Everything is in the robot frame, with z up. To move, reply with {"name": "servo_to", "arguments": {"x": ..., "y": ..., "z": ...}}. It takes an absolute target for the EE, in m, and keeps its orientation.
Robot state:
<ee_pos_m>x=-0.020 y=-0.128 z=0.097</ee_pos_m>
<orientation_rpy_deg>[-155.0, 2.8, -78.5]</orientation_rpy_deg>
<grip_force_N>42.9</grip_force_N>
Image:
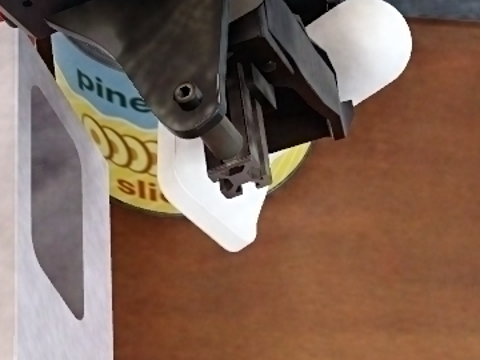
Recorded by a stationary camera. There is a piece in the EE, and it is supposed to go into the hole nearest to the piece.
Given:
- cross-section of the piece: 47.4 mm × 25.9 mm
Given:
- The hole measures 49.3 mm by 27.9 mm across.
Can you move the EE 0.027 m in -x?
{"name": "servo_to", "arguments": {"x": -0.047, "y": -0.128, "z": 0.097}}
